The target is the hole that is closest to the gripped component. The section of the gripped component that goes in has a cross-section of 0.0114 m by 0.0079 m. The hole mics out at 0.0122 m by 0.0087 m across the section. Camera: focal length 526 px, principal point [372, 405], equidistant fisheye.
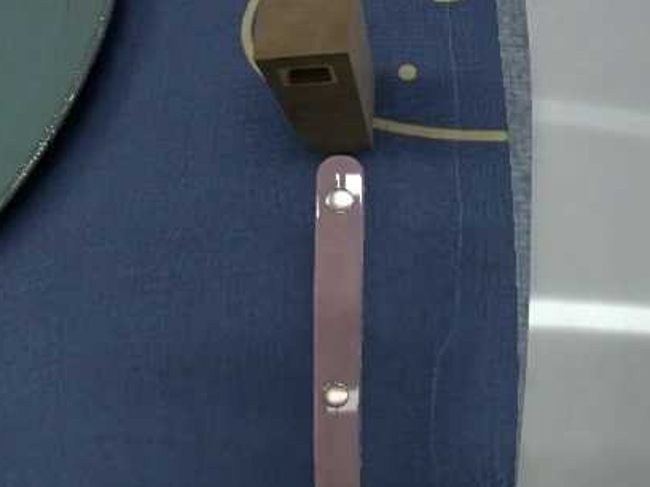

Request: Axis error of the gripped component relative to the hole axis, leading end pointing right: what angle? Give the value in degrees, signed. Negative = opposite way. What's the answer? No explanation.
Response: -1
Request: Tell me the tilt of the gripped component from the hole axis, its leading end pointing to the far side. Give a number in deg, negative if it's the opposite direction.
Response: -7
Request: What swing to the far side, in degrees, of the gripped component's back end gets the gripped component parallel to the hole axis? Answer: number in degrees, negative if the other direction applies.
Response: -7
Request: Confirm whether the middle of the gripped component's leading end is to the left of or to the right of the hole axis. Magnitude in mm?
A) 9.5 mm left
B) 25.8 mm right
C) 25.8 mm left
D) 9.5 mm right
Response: D
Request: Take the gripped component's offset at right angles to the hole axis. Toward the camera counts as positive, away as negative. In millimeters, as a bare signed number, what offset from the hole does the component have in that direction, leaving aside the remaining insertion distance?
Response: 3.3
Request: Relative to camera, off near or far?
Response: Near
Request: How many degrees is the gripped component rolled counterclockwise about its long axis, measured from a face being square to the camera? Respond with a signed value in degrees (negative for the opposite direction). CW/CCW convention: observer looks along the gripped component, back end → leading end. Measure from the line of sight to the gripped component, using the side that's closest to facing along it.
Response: 3
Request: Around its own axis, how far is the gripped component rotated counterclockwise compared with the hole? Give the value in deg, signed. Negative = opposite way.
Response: -5
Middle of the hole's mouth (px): [307, 76]
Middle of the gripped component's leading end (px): [341, 158]
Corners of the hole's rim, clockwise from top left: [280, 70], [327, 66], [333, 82], [288, 85]
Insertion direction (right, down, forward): [0.02, -0.99, -0.11]
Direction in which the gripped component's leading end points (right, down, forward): [0.02, -0.97, -0.23]
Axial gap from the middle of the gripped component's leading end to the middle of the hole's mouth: 25.3 mm
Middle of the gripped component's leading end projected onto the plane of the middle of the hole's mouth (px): [344, 71]
